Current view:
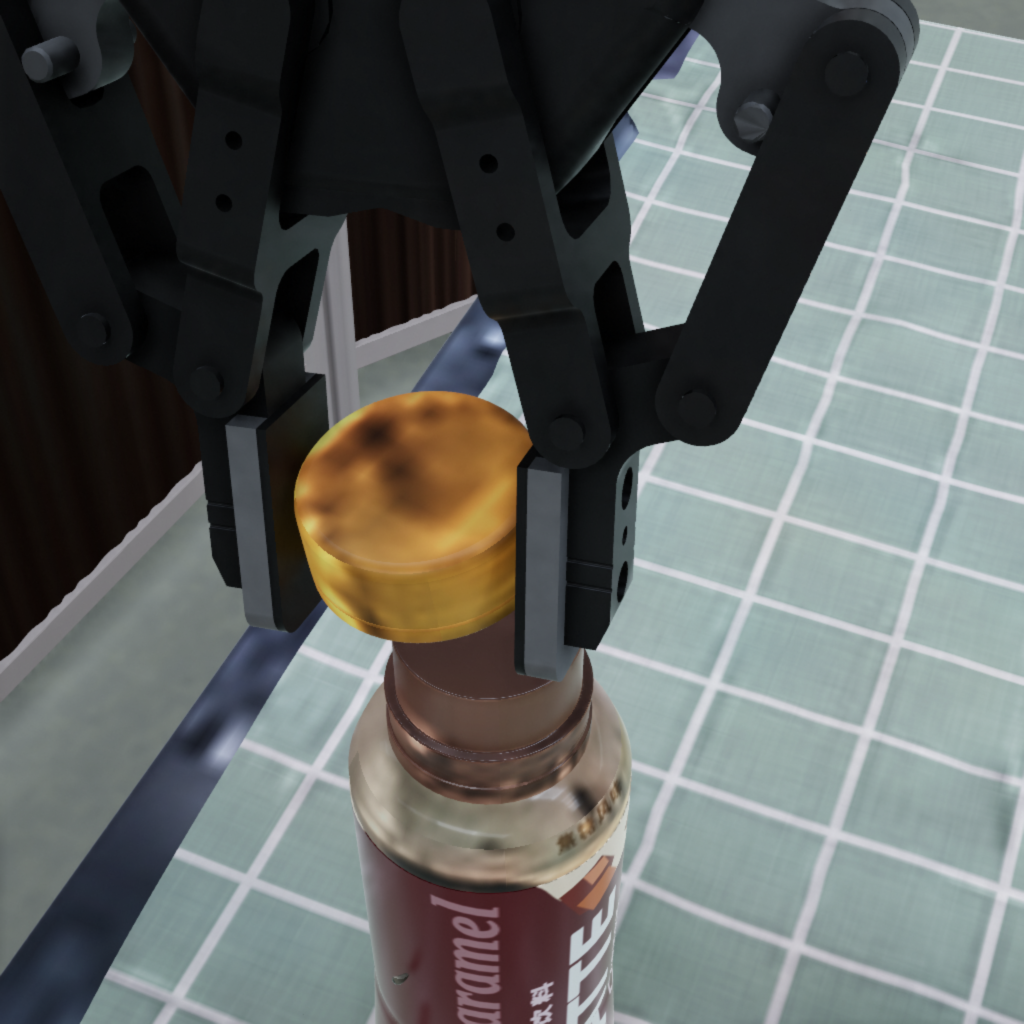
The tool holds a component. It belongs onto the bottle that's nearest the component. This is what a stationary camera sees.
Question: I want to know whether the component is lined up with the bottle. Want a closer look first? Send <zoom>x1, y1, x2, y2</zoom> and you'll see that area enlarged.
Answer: <zoom>130, 310, 720, 900</zoom>
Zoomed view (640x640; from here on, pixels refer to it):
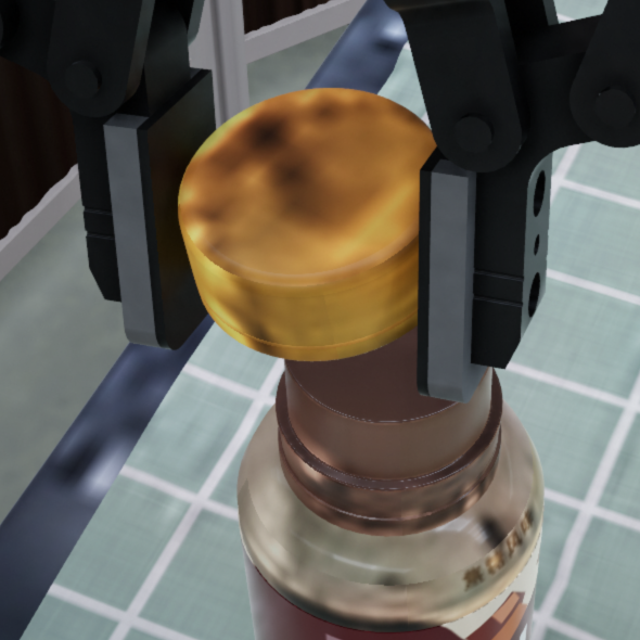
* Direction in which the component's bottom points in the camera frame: [0.11, 0.65, 0.75]
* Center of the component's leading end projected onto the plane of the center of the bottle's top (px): [332, 382]
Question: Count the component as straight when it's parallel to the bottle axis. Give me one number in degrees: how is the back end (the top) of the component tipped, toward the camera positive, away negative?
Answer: +4°
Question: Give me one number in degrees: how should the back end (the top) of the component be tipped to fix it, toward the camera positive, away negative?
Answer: -4°
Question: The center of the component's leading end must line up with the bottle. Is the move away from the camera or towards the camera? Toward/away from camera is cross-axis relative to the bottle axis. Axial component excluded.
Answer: Away
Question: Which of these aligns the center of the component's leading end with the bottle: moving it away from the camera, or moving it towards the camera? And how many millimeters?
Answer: Away, 8.8 mm
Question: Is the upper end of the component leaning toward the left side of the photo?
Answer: Yes
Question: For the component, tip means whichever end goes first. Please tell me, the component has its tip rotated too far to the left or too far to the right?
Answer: Too far to the right.
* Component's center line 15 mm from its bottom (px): [312, 186]
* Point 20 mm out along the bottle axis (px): [388, 254]
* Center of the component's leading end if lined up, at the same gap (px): [388, 211]
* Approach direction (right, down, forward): [-0.01, 0.71, 0.70]
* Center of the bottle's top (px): [388, 339]
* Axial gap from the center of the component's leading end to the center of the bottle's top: 29.5 mm
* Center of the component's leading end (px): [328, 254]
